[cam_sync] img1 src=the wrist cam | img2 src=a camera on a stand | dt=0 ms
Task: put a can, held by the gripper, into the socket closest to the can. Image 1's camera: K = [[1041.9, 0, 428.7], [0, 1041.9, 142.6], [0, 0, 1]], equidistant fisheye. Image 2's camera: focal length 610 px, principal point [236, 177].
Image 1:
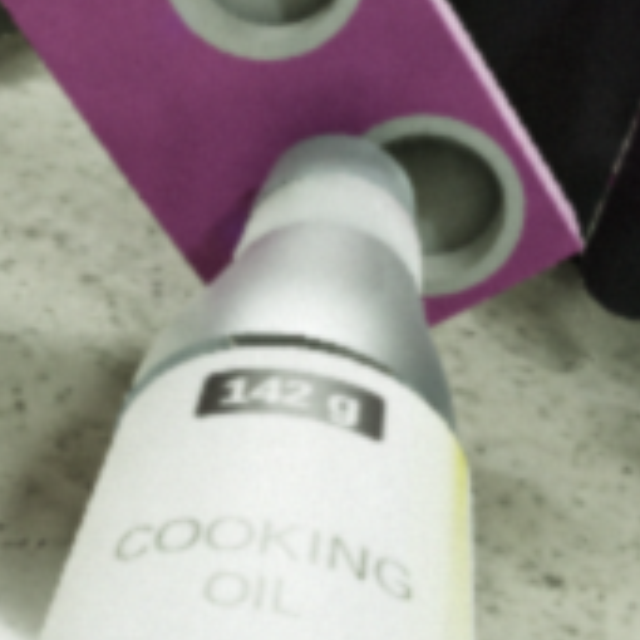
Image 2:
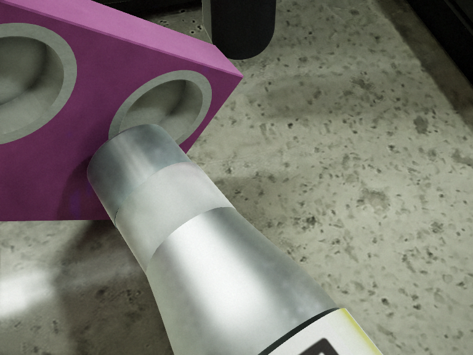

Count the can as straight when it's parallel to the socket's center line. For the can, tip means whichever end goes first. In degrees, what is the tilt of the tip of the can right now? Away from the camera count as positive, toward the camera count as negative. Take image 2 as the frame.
-3°
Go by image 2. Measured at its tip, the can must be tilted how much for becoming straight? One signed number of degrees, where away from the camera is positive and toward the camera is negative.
+3°
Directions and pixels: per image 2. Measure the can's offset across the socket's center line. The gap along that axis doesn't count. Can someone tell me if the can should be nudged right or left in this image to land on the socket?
It should be nudged right.
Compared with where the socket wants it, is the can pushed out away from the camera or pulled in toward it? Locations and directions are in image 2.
Pulled in
